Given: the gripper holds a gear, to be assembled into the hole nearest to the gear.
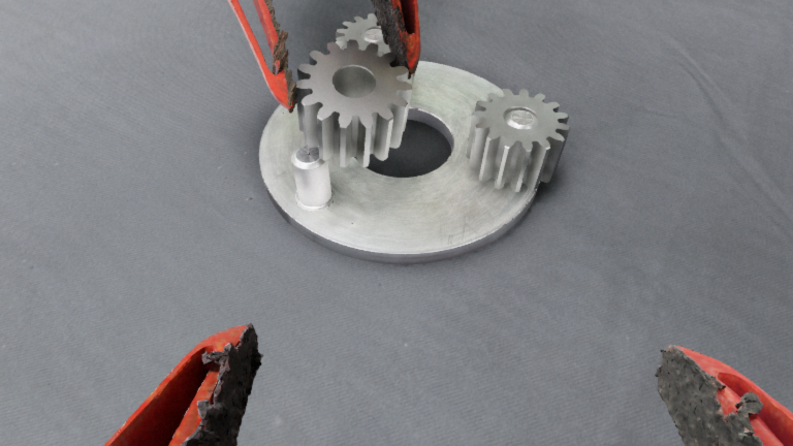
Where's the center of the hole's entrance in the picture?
(401, 139)
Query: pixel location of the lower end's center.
(352, 124)
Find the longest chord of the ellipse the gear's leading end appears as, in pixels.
105
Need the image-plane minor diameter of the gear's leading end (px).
83
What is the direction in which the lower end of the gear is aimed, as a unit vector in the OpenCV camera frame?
[-0.10, 0.46, 0.88]
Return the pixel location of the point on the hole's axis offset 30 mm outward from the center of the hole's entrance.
(403, 88)
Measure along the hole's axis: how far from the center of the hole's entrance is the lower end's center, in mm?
32.1 mm
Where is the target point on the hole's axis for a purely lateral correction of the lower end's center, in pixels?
(403, 84)
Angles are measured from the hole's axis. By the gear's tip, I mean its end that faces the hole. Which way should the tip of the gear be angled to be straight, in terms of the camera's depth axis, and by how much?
Toward the camera, 12°
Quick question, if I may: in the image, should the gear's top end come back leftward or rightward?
It should come back 5° leftward.
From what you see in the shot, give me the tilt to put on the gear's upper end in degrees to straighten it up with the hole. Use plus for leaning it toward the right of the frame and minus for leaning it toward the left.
-5°
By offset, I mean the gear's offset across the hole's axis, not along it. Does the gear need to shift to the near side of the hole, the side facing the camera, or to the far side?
far
